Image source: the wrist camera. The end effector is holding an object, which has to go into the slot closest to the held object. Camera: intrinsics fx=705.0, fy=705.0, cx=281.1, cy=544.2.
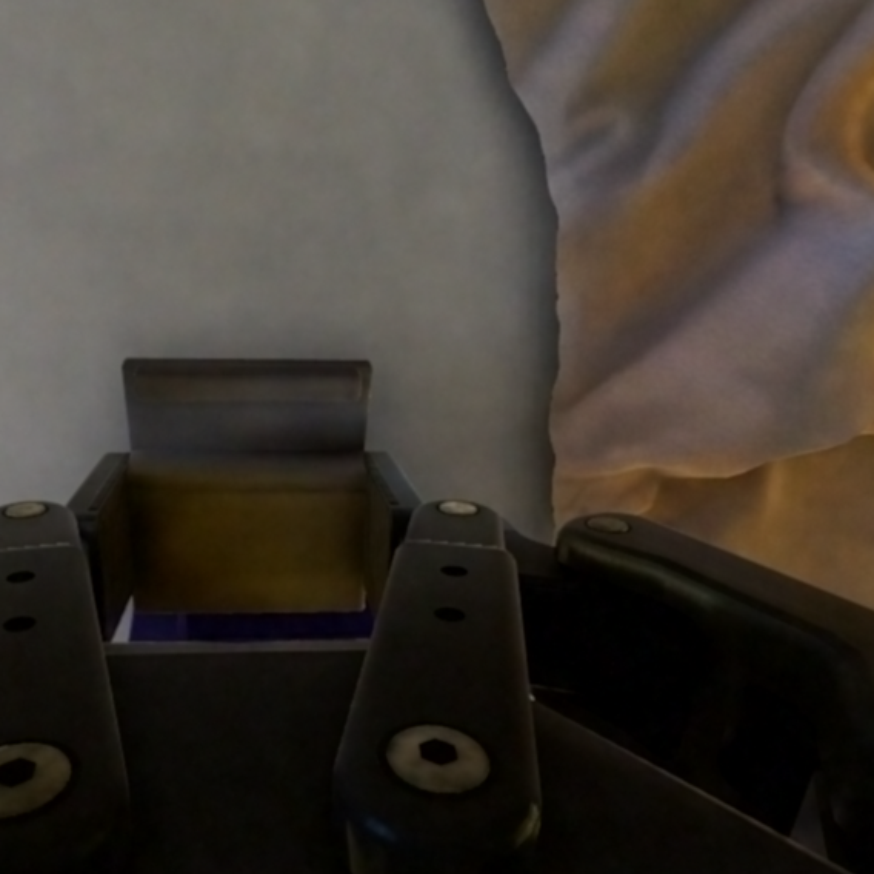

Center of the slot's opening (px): (285, 600)
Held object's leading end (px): (248, 583)
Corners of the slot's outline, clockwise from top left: (181, 569), (382, 565), (398, 635), (175, 640)
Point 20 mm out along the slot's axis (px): (287, 525)
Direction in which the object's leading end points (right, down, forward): [-0.03, 0.81, 0.58]
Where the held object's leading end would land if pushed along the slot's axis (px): (249, 607)

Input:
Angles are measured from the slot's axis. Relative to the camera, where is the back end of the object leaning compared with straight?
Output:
Away from the camera

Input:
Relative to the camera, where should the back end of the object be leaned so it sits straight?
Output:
Toward the camera

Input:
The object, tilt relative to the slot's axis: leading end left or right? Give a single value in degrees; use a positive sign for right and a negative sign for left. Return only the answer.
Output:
-1

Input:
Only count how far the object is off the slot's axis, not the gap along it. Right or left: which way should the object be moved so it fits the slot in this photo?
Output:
right

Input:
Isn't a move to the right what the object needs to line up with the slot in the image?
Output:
Yes

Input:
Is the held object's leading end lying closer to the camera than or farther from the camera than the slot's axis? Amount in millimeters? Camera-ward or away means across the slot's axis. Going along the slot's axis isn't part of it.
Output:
Closer, 2.0 mm

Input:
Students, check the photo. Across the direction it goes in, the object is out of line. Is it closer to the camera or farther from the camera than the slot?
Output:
Closer
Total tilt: 5°
